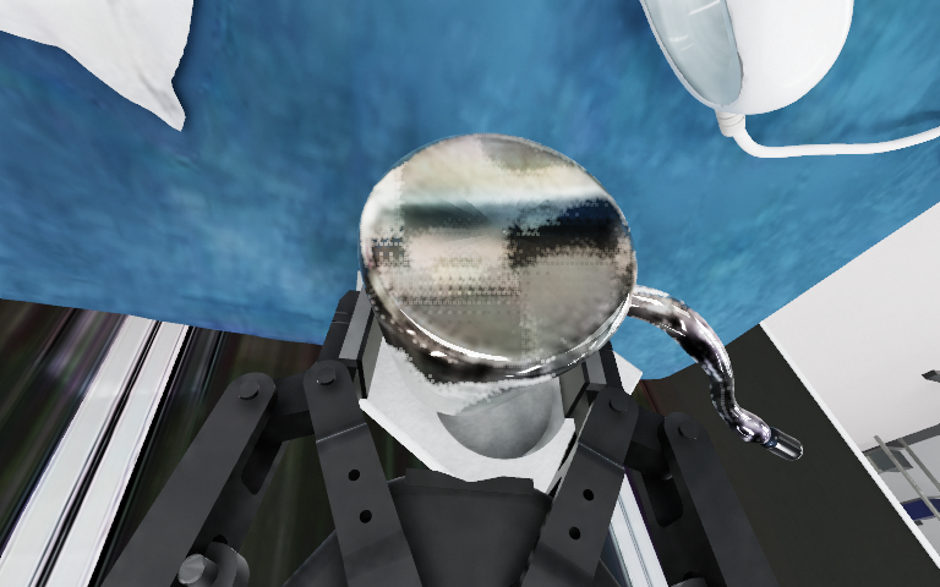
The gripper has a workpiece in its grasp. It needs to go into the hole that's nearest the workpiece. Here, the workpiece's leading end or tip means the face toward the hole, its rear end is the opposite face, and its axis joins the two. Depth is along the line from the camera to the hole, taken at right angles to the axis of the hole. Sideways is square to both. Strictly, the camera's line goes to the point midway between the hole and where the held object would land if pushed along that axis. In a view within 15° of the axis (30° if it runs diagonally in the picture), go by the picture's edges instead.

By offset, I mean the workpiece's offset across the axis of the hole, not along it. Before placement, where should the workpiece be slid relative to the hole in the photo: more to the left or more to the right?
It should be slid more to the right.
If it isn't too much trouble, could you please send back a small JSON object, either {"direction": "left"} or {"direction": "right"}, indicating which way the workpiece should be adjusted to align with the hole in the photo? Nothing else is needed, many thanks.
{"direction": "right"}
